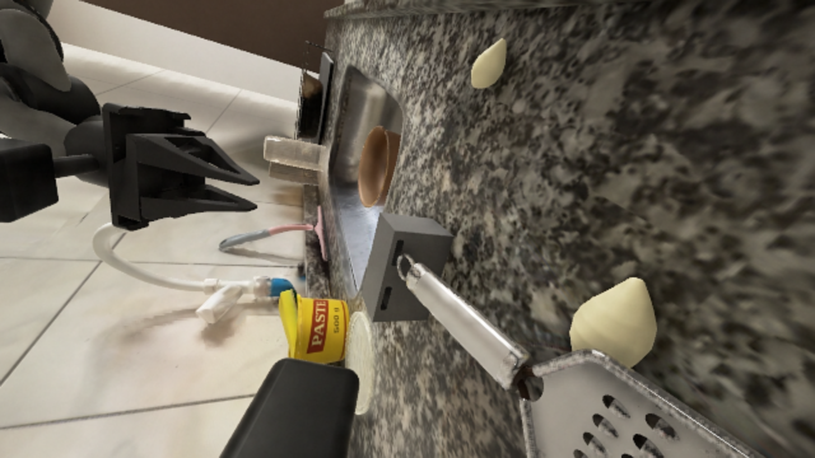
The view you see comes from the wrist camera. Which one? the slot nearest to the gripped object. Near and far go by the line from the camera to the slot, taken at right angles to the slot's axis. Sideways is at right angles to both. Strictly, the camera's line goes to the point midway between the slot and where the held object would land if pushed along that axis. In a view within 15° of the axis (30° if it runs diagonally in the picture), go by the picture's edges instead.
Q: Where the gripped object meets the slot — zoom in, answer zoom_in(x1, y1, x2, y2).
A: zoom_in(340, 210, 470, 340)
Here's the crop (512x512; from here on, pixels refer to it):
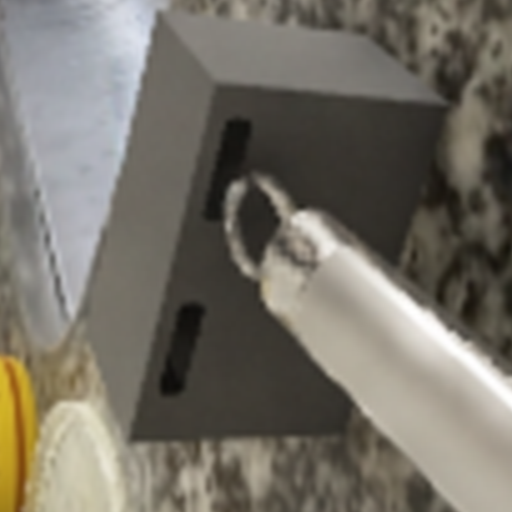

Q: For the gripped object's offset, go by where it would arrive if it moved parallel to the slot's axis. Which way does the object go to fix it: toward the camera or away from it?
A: Toward the camera, 5 mm.

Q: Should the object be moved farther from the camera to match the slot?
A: No

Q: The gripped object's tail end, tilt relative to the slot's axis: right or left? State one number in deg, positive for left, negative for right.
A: -7.5

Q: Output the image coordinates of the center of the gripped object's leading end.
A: (229, 197)

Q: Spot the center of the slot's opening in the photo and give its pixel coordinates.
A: (227, 170)

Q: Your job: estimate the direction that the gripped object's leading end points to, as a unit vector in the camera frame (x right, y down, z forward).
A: [-0.49, -0.35, 0.80]

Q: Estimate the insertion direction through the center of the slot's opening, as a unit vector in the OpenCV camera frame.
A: [-0.36, -0.38, 0.85]

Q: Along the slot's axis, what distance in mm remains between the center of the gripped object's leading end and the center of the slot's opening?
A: 0 mm

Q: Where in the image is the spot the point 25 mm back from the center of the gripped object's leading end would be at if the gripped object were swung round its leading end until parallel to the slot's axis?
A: (277, 266)

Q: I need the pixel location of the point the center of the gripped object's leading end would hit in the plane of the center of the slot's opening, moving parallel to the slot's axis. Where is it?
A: (228, 196)
